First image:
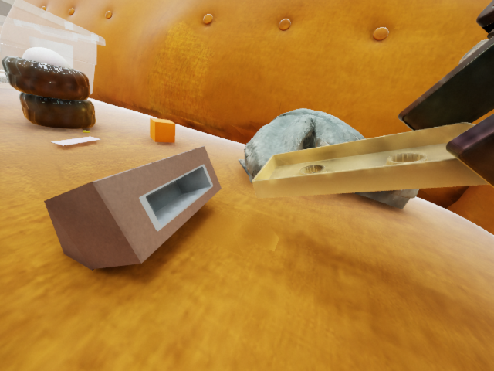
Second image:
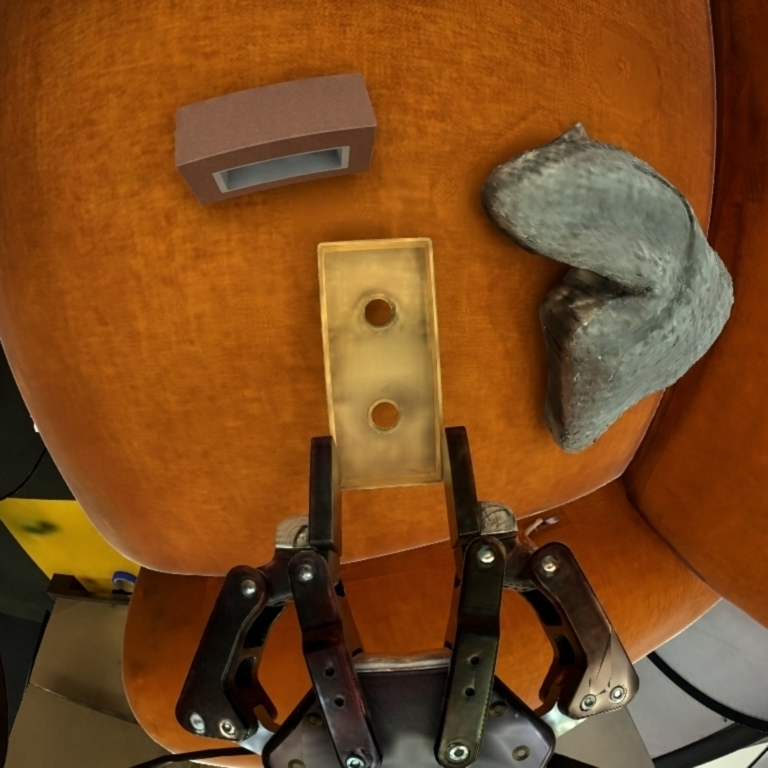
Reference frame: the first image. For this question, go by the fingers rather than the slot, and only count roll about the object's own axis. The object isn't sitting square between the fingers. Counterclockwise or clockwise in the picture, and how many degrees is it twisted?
Clockwise, 3°

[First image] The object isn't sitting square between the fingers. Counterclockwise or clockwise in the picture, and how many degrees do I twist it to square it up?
Counterclockwise, 3°

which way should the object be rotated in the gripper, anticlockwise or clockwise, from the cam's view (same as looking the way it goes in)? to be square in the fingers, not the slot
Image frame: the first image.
anticlockwise

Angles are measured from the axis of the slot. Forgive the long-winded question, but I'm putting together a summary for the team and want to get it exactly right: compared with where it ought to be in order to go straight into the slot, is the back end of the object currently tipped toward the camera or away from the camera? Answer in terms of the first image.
Toward

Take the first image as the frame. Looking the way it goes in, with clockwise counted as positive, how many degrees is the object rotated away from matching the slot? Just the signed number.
-5

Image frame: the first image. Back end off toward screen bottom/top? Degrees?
Toward screen bottom, 8°

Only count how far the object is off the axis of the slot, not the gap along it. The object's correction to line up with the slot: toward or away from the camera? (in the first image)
Toward

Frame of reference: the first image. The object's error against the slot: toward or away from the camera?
Away

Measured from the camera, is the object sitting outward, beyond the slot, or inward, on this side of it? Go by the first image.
Outward
